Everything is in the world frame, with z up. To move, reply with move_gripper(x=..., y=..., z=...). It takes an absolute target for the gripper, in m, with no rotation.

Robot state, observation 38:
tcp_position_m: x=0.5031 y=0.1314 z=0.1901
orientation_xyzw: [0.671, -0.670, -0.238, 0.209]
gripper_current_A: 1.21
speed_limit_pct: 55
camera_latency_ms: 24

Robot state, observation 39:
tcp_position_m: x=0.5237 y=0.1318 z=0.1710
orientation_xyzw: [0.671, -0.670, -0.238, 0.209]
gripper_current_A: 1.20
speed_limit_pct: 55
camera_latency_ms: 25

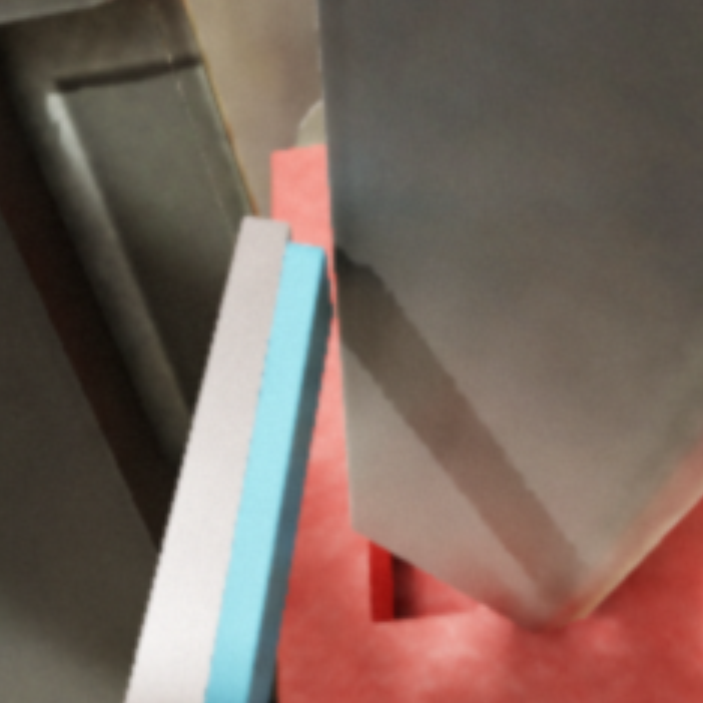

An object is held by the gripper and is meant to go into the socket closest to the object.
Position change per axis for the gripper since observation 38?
x=0.0206 y=0.0004 z=-0.0191

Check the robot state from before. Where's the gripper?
x=0.5237 y=0.1318 z=0.1710

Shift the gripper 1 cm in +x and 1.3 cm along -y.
move_gripper(x=0.5337, y=0.1188, z=0.1710)
